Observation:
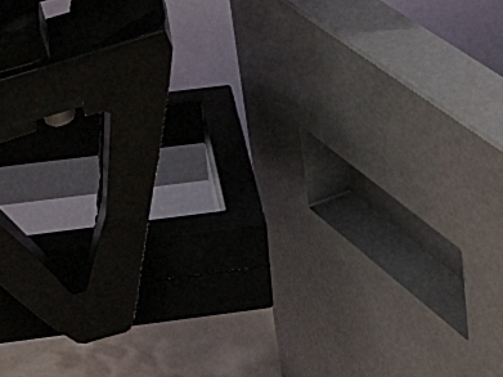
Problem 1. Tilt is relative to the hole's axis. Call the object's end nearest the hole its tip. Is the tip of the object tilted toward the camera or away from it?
toward

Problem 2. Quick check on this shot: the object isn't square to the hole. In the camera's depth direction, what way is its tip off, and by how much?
Toward the camera, 15.7°

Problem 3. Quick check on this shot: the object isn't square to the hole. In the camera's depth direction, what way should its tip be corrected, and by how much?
Away from the camera, 15.7°

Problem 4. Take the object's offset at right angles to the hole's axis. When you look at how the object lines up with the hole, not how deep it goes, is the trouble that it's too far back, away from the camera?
Yes

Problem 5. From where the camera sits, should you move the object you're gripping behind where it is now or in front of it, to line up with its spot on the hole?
In front

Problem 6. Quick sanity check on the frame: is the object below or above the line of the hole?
Above

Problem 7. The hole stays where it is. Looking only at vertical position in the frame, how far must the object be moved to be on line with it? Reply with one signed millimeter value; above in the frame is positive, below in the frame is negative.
-17.7 mm

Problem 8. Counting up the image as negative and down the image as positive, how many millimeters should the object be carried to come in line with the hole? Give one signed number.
+17.7 mm

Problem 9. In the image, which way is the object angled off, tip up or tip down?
Tip down

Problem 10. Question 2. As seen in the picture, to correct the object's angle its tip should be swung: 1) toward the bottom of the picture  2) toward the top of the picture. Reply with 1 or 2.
2
